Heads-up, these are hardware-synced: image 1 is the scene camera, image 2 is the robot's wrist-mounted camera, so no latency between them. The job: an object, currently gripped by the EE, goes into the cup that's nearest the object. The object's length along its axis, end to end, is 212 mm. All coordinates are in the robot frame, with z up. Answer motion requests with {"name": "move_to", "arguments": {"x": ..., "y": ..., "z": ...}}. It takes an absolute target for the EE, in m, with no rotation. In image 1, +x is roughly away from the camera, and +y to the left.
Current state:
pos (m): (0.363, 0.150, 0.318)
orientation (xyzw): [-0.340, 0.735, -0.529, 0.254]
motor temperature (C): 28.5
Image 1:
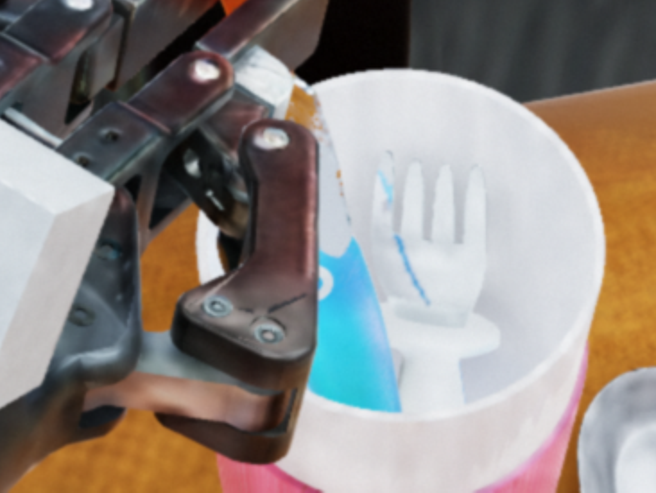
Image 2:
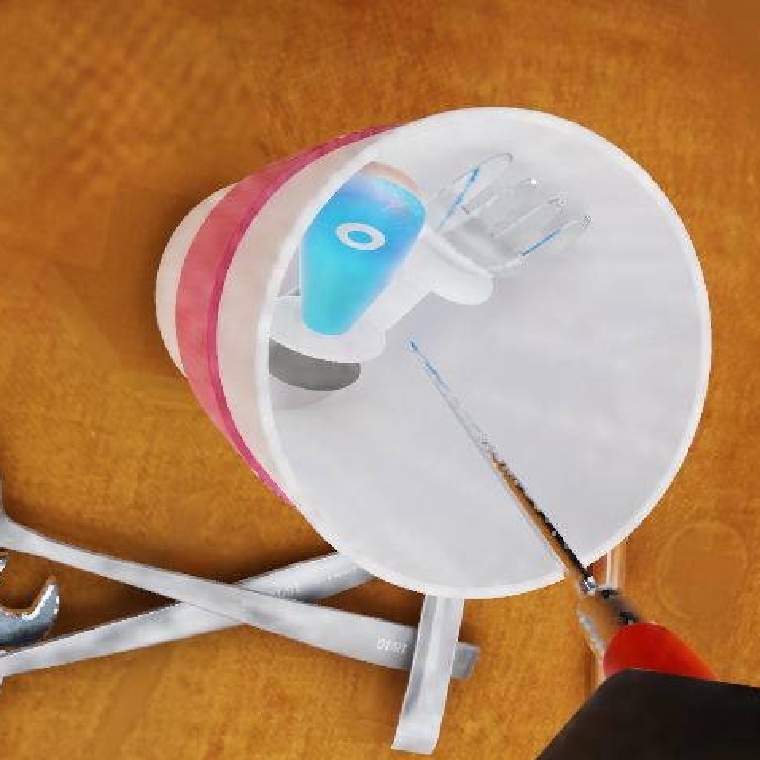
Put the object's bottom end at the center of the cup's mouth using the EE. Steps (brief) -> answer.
Now at (0.363, 0.150, 0.318)
Move by (0.003, -0.016, -0.003)
x: 0.363 + 0.003 = 0.366
y: 0.150 - 0.016 = 0.134
z: 0.318 - 0.003 = 0.315
Answer: {"name": "move_to", "arguments": {"x": 0.366, "y": 0.134, "z": 0.315}}
